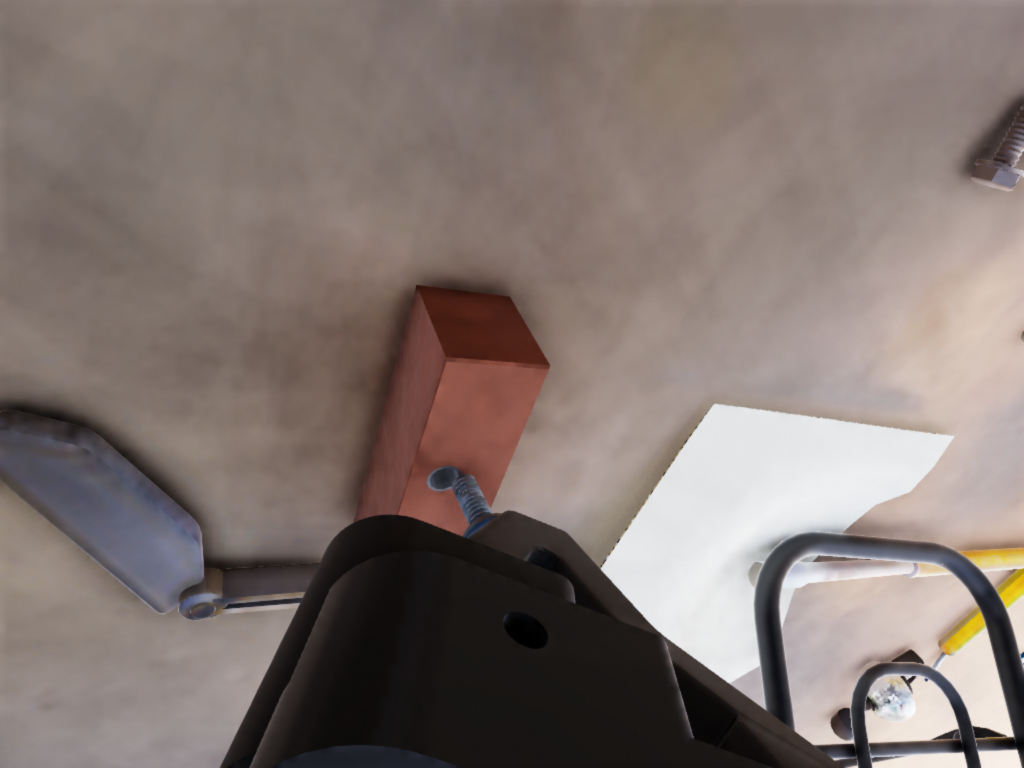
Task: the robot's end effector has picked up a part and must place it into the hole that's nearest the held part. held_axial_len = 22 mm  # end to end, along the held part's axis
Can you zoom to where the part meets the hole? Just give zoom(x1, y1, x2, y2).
zoom(410, 440, 520, 550)
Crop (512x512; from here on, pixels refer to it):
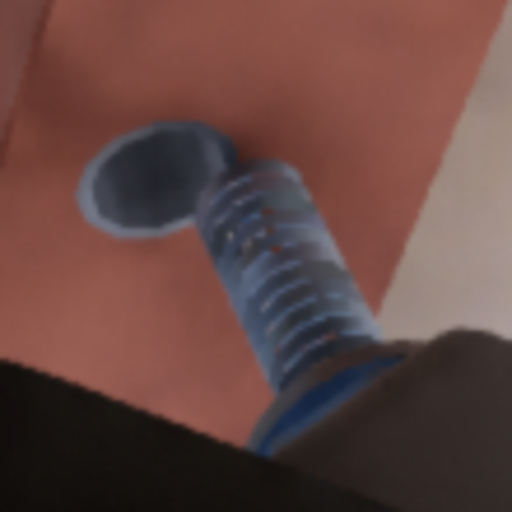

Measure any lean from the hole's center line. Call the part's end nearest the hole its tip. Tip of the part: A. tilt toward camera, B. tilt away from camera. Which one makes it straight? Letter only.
A

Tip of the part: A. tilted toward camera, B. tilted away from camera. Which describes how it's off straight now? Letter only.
B

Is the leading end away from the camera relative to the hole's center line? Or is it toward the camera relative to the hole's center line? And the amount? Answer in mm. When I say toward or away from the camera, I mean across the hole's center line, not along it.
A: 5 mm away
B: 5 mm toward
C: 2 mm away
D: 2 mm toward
C

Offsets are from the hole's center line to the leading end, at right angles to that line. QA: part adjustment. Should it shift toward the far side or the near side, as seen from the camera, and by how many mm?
Near side, 2 mm

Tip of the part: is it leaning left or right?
Left.
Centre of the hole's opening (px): [158, 180]
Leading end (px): [249, 205]
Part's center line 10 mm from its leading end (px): [315, 339]
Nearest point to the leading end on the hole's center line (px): [168, 211]
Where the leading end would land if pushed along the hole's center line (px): [238, 174]
